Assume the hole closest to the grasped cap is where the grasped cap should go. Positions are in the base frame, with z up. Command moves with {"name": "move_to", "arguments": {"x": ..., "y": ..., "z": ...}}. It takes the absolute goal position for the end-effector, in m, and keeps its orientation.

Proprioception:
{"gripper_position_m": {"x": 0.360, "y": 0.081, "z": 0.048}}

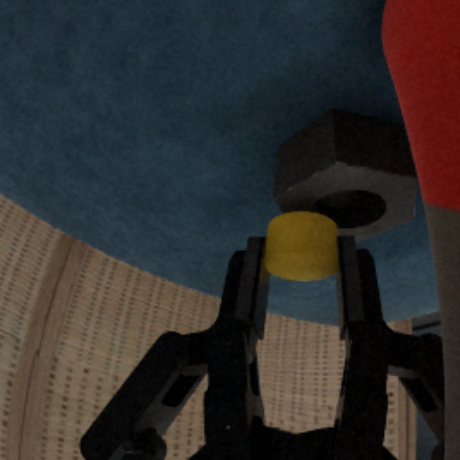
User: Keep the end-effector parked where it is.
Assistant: {"name": "move_to", "arguments": {"x": 0.360, "y": 0.081, "z": 0.048}}
